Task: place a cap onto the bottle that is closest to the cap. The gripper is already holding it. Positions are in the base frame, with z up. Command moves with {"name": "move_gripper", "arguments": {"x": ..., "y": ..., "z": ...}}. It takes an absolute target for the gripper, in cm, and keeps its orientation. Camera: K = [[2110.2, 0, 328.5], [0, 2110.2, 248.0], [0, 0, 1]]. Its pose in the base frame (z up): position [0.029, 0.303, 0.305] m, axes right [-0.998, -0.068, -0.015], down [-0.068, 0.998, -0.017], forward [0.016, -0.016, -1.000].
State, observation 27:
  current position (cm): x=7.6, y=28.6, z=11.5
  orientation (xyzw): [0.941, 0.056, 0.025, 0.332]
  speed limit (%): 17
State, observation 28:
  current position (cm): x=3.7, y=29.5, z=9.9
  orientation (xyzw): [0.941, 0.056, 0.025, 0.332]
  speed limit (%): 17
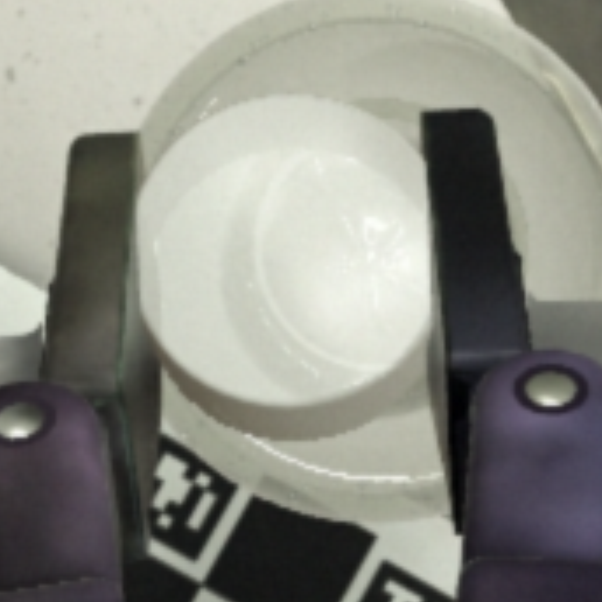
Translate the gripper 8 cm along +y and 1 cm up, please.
{"name": "move_gripper", "arguments": {"x": 3.7, "y": 37.5, "z": 10.9}}

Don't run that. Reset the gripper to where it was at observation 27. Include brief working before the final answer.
Now at x=3.7, y=29.5, z=9.9
Move by x=3.9, y=-0.9, z=1.6
x: 3.7 + 3.9 = 7.6
y: 29.5 - 0.9 = 28.6
z: 9.9 + 1.6 = 11.5
Final answer: {"name": "move_gripper", "arguments": {"x": 7.6, "y": 28.6, "z": 11.5}}

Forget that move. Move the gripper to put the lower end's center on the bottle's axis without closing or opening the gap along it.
{"name": "move_gripper", "arguments": {"x": 2.9, "y": 29.0, "z": 9.9}}
